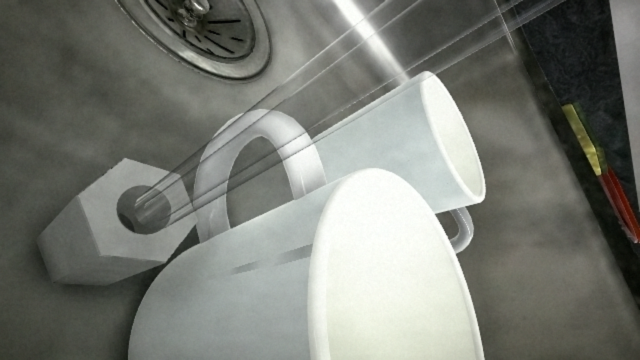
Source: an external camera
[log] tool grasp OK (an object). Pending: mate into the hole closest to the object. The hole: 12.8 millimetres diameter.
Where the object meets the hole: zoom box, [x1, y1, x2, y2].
[100, 130, 260, 290]
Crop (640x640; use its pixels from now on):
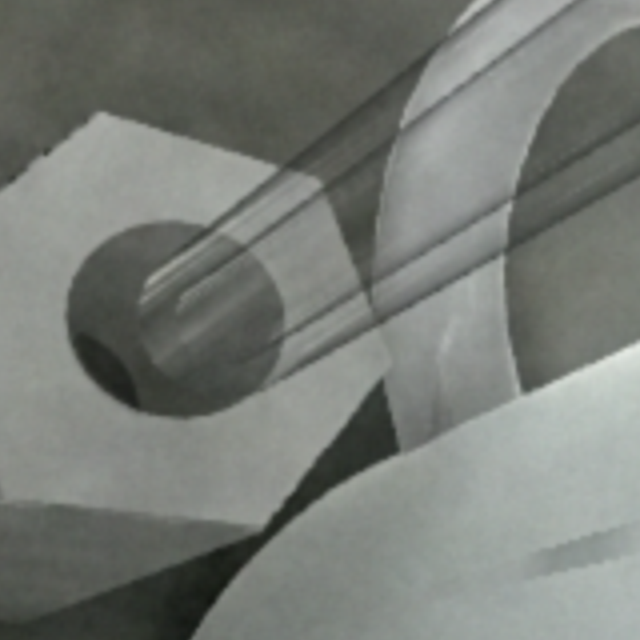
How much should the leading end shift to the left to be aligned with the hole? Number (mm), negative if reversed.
1.9
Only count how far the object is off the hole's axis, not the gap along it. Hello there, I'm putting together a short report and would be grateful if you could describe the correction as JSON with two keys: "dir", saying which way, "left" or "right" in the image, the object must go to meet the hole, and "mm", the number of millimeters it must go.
{"dir": "left", "mm": 1.9}
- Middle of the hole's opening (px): (182, 317)
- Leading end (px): (226, 319)
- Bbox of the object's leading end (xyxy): [138, 244, 306, 398]
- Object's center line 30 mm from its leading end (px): (483, 146)
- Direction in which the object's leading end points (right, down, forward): [-0.73, 0.34, 0.59]
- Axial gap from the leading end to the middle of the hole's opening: 2.0 mm
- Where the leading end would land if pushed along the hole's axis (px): (212, 328)
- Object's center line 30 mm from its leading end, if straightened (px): (488, 153)
